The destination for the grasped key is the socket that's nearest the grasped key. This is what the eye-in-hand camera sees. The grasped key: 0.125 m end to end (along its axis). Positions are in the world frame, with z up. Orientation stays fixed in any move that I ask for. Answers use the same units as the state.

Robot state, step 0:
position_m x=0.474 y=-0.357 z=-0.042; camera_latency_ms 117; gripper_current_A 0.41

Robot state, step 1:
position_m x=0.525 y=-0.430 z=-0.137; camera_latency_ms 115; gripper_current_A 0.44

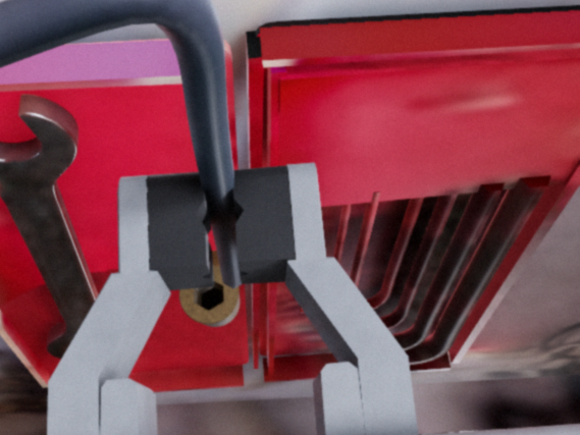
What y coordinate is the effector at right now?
-0.430 m
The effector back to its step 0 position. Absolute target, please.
x=0.474 y=-0.357 z=-0.042
